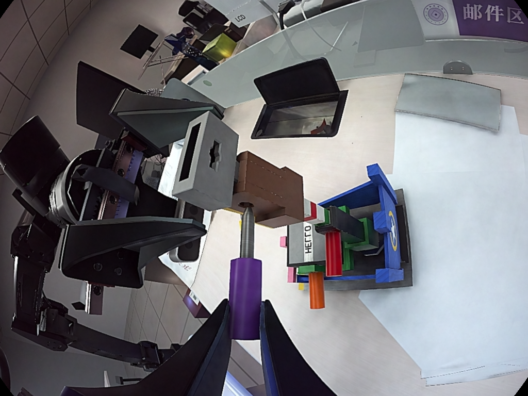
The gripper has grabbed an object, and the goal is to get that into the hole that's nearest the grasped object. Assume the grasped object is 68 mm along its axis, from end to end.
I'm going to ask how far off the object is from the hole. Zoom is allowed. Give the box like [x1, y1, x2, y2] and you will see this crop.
[200, 180, 300, 280]
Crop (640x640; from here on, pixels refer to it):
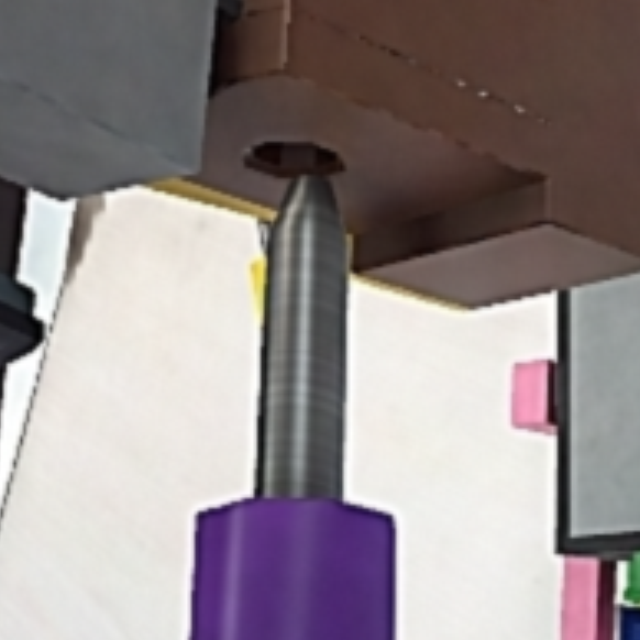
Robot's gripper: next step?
Swing the object's rear end 9.0 degrees further from the camera, pivoting on its leading end. Shift the object 2 mm to the left and 2 mm further from the camera. Then slide it straight in.
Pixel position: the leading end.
(310, 183)
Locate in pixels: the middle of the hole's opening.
(293, 160)
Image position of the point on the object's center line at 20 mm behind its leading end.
(302, 402)
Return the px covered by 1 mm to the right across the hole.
11.4
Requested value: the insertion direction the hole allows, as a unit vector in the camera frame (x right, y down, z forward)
[0.03, -0.92, 0.38]
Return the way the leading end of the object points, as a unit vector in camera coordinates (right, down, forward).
[0.00, -0.85, 0.52]
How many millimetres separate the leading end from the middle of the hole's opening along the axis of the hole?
3 mm
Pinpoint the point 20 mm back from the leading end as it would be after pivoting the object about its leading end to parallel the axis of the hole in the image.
(297, 412)
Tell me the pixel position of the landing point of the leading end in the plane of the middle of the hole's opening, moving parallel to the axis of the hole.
(312, 154)
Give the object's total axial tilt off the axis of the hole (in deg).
9.0 degrees
